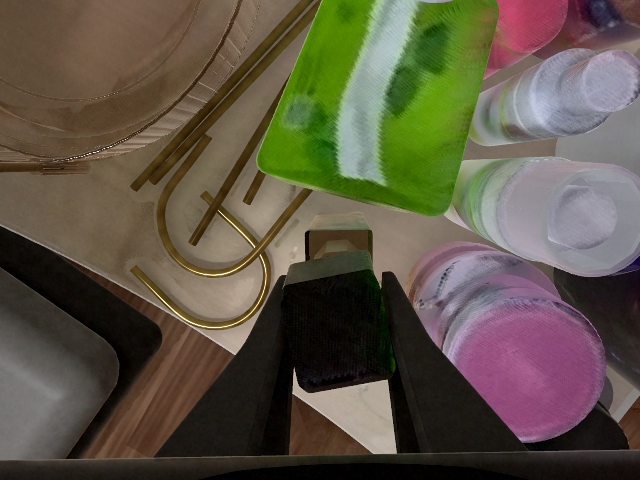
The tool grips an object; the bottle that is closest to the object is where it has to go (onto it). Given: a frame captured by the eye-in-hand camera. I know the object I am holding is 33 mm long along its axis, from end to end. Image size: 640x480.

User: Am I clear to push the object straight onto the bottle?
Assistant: Yes. It's lined up and straight, so guide it straight on.

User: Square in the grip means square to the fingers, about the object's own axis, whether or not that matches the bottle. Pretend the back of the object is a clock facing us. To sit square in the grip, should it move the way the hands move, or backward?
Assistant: It should move the way the hands move, 9.0°.

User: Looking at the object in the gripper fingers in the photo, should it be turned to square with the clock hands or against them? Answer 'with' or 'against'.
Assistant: with
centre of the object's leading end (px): [337, 301]
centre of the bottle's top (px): [338, 278]
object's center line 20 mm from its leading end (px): [337, 320]
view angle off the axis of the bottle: 13.7°

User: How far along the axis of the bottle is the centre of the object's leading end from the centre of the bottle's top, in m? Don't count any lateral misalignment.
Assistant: Hard to tell when looking along the axis: about 0.030 to 0.051 m. A look from the side would help.
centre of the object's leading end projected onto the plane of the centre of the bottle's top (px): [338, 277]
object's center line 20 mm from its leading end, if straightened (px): [336, 320]
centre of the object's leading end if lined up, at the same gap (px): [337, 302]
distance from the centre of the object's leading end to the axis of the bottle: 0.000 m
